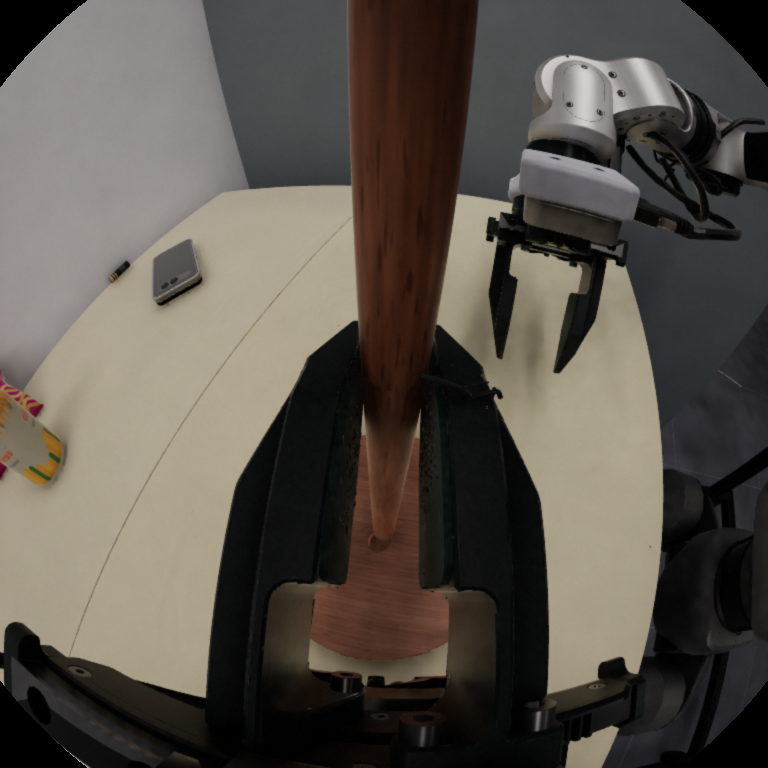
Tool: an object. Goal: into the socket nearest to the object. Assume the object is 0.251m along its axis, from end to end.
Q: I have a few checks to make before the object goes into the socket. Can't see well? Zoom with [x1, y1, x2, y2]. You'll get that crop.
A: [340, 470, 440, 570]
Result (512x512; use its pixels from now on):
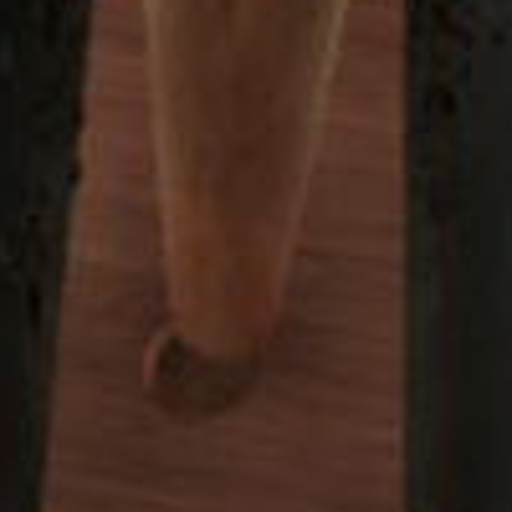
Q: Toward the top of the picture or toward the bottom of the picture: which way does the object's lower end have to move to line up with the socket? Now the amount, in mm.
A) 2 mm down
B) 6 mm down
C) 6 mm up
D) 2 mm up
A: B
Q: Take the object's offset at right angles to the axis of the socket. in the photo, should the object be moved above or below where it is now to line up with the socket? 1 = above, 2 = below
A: 2
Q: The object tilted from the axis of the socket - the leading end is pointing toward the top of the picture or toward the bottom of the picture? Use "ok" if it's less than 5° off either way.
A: ok
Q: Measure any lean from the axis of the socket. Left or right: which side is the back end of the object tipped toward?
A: Right
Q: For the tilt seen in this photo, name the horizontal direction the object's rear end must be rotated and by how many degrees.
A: Left, 5°
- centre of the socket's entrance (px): (197, 363)
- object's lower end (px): (223, 309)
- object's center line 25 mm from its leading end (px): (227, 264)
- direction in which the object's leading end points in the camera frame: [-0.01, 0.58, 0.81]
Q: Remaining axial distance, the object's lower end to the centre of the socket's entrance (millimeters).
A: Hard to tell from nearly end-on: probably 0 to 14 mm. A side view would settle it.
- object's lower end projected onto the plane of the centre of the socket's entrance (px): (225, 314)
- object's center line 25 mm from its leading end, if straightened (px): (204, 262)
